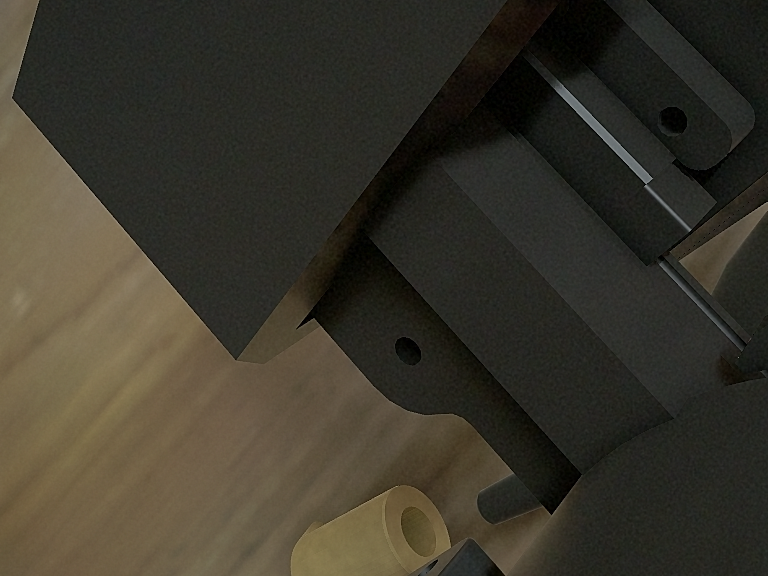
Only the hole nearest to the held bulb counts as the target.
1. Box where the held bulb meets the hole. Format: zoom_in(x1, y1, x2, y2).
zoom_in(370, 406, 540, 576)
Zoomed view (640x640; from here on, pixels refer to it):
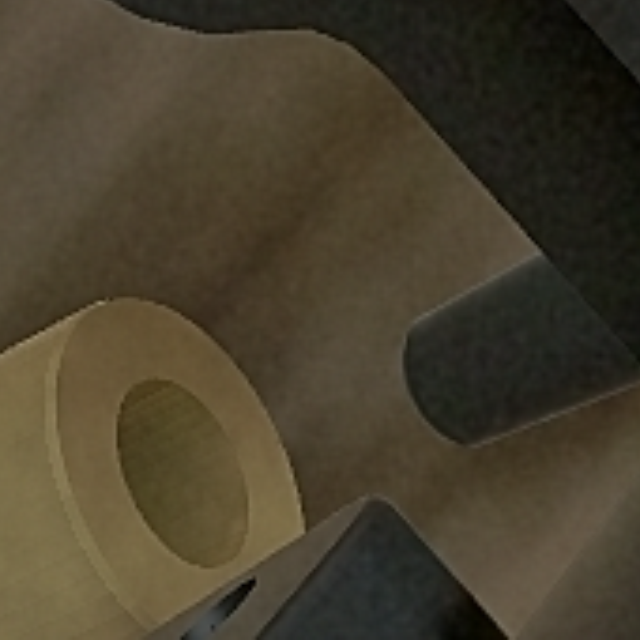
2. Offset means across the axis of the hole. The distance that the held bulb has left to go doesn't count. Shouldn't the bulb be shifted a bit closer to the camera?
Yes
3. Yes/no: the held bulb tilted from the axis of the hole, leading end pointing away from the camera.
no
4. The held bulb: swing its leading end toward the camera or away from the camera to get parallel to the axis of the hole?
away
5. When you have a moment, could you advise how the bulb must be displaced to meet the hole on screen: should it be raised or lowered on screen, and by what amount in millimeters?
Raised, 1.7 mm
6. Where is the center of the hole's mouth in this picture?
[183, 472]
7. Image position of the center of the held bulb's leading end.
[431, 389]
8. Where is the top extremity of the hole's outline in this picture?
[141, 380]
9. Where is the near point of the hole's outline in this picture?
[131, 497]
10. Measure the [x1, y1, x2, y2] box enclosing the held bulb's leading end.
[390, 324, 472, 455]
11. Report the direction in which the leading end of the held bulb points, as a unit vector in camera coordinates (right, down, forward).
[-0.76, 0.49, 0.43]
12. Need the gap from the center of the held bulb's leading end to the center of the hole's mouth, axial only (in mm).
11.6 mm
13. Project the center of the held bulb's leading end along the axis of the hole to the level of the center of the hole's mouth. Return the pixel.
[252, 477]
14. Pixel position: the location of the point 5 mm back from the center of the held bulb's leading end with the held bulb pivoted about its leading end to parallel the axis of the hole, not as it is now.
[513, 350]
